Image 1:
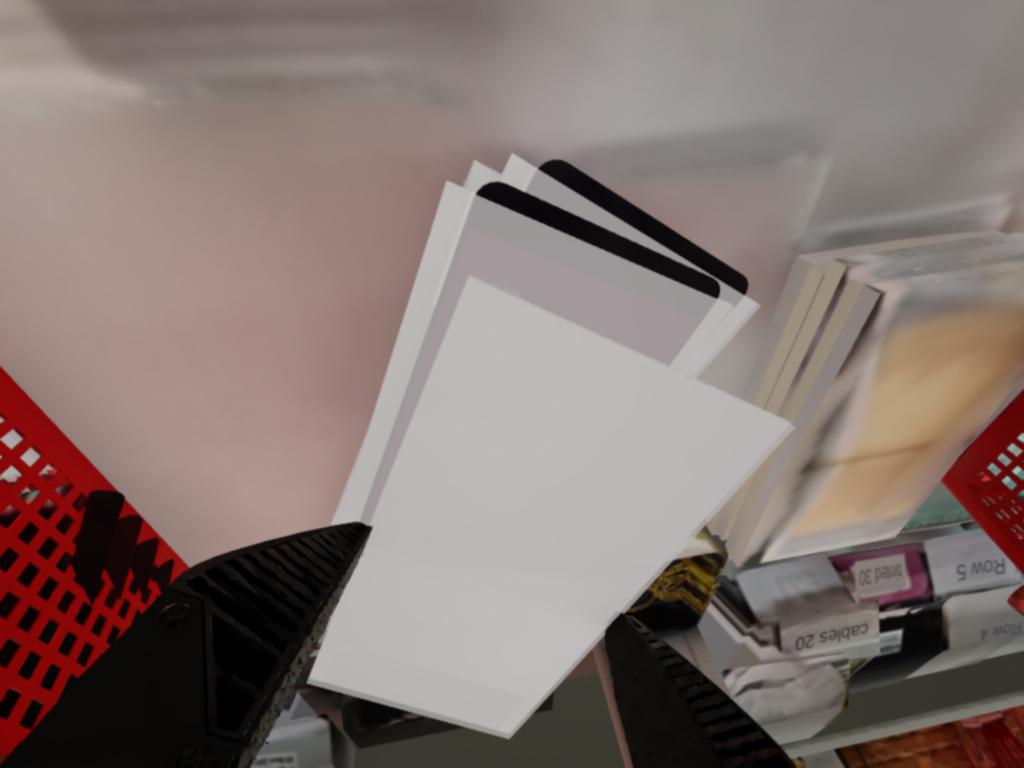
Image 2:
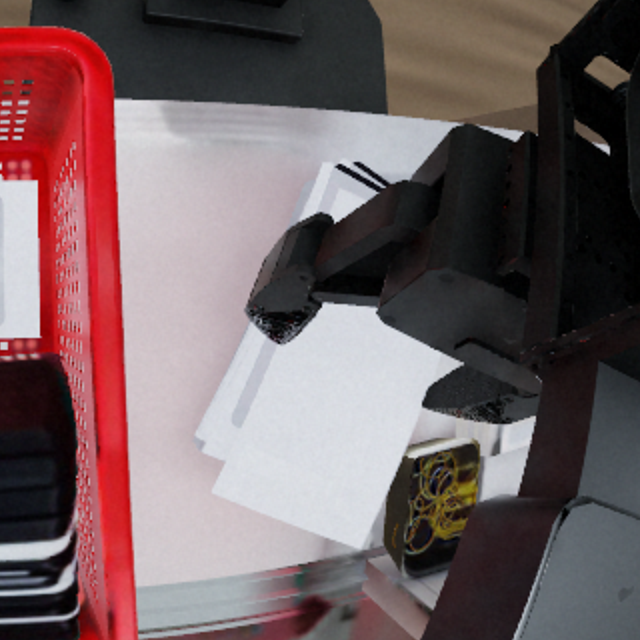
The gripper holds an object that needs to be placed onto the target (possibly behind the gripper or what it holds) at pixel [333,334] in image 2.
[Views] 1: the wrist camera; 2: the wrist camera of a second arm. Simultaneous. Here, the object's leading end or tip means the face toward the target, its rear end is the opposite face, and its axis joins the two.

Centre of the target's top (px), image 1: (486, 482)
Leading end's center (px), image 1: (495, 578)
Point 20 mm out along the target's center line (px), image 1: (493, 531)
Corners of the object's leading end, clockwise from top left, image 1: (469, 275), (790, 422), (509, 733), (308, 677)
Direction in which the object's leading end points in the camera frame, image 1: [0.04, -0.45, 0.89]
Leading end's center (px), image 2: (355, 368)
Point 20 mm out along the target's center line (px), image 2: (350, 337)
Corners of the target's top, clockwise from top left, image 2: (324, 161), (438, 228), (332, 497), (201, 453)
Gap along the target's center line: 26.8 mm
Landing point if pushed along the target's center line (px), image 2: (332, 362)
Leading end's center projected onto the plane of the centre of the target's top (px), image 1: (487, 510)

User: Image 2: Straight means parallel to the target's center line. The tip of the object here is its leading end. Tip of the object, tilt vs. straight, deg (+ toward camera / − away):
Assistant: -13°

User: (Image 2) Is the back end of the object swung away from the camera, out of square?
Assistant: No

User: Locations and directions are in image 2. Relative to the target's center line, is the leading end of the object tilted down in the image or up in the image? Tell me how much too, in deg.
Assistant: Down, 6°

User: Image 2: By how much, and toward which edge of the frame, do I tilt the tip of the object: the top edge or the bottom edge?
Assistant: 6° toward the top edge

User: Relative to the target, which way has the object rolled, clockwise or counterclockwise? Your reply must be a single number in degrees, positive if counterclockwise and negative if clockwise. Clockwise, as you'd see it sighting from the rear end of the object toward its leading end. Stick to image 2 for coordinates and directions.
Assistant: -1

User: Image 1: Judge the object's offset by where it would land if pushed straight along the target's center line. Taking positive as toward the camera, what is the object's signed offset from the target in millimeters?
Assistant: -15.8 mm

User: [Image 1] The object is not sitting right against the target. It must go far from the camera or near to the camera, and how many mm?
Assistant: Near to the camera, by 15.8 mm.
